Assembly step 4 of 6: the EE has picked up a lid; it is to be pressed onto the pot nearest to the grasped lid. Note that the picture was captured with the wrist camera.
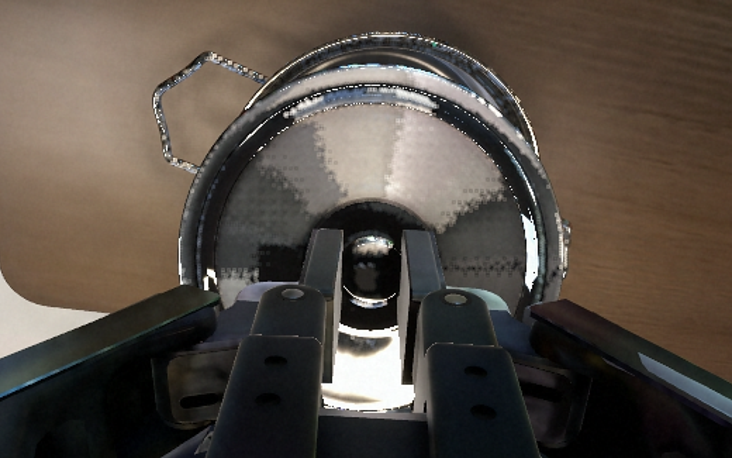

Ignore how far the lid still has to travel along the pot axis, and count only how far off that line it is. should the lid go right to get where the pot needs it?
yes
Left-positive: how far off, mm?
7.0 mm
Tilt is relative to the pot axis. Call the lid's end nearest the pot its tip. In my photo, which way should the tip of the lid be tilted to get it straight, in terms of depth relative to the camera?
Toward the camera
